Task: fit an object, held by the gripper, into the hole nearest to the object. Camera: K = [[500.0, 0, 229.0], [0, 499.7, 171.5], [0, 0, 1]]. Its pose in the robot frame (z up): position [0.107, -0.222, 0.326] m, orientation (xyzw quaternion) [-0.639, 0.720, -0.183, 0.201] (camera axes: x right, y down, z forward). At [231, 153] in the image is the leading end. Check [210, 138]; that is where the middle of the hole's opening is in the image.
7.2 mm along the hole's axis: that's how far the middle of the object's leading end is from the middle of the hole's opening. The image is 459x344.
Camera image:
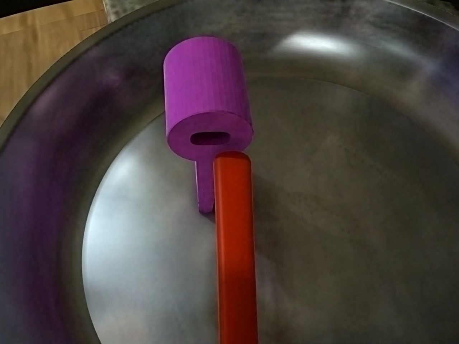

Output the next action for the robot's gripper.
Swing the object's back end 4° right and 4° away from the camera, pivoting on its leading end. Shift the object 8.8 mm left and 3.1 mm towards the camera. Then guide it straight in.

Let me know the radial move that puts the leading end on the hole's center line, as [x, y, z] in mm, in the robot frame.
[0.0, 8.8, 3.1]

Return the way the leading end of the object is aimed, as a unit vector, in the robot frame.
[0.99, -0.07, -0.07]

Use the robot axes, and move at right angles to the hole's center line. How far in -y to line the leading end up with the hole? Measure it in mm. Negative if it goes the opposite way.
-8.8

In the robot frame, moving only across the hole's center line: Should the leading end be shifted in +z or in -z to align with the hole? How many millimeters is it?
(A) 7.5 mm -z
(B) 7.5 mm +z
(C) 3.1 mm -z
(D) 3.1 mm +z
D

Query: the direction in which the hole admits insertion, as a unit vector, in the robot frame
[1.00, 0.00, 0.00]
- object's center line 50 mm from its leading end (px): [235, 255]
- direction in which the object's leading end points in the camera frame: [-0.03, -0.81, 0.58]
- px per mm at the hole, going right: 2.2
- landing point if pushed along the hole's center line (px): [230, 140]
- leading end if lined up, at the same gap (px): [211, 151]
